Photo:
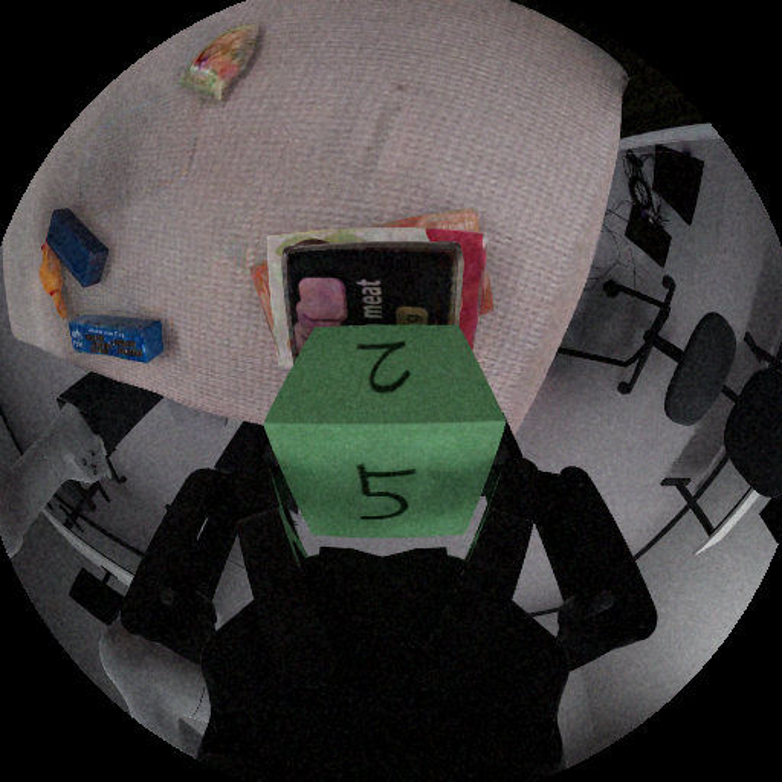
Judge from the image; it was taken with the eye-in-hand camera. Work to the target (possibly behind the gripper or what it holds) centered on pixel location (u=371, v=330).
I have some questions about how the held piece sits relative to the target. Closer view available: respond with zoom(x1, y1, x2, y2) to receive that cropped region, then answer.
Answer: zoom(120, 160, 560, 600)
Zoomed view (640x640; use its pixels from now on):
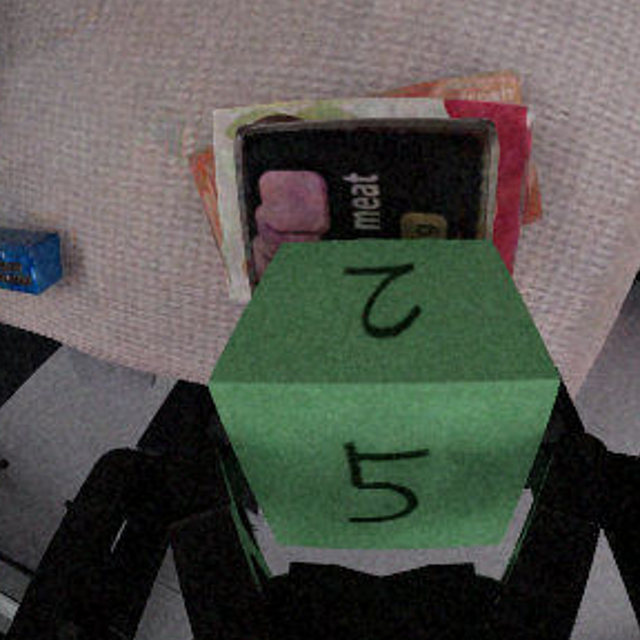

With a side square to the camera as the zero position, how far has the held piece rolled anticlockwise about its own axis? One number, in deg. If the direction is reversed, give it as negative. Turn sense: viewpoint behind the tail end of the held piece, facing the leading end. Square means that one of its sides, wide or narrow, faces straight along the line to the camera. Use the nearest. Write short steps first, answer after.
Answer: Across its leading end, its midline runs from (295, 328) to (482, 326)
Square to the camera, that would run from (294, 326) to (482, 328)
So it's rolled about 2° anticlockwise
Answer: 2

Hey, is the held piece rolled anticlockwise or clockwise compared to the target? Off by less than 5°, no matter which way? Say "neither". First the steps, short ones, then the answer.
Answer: Across its leading end, its midline runs from (295, 328) to (482, 326)
Matched to the target, that would run from (295, 328) to (482, 327)
So it's rolled about 1° anticlockwise
Answer: neither

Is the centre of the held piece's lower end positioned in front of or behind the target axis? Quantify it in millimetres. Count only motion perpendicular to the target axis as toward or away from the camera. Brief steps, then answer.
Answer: Leading end at (388, 327), target at (364, 247)
Gap along the axis ≈ 6.3 mm
Pushed straight on, it lands at (388, 319)
Its miss has a component of 68.7 px away from the viewer
Scale that way ≈ 2.53 px/mm
Offset = 68.7 / 2.53 = 27.2 mm
Answer: behind, 27.2 mm

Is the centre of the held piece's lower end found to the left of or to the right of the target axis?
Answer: right

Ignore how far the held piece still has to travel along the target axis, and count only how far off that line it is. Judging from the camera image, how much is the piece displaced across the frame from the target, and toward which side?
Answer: 11.6 mm toward the right

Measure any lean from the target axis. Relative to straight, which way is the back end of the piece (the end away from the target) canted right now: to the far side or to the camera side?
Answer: Far side
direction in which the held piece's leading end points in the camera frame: [0.00, -0.58, 0.82]
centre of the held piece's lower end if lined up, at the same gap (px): (363, 253)
